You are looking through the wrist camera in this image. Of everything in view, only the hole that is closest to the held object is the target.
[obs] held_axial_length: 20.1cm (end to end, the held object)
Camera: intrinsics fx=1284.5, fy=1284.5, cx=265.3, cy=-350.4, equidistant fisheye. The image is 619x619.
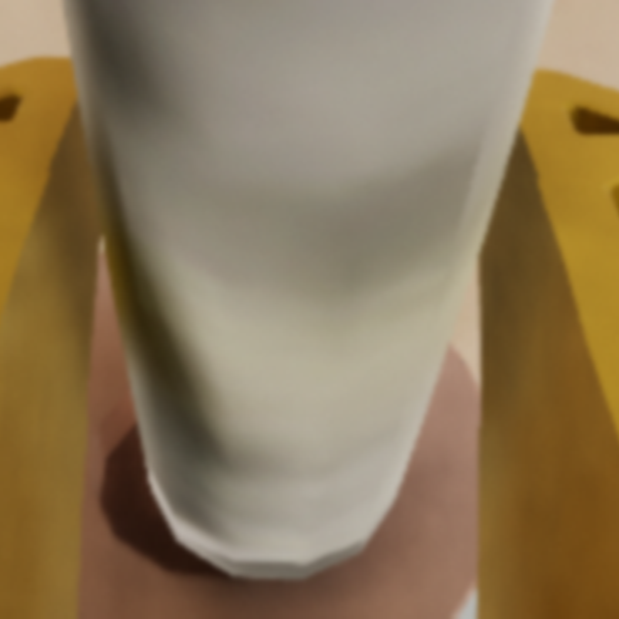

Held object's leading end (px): (274, 469)
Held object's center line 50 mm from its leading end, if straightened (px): (291, 266)
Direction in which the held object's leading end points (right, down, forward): [-0.03, 0.81, 0.58]

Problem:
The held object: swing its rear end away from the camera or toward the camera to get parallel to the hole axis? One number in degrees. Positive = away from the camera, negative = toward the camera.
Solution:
1

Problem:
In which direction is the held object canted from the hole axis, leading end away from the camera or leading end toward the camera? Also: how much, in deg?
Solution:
Away, 1°
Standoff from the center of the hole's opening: 2 mm
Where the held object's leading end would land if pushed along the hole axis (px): (273, 475)
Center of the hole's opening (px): (214, 466)
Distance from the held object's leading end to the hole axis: 7 mm
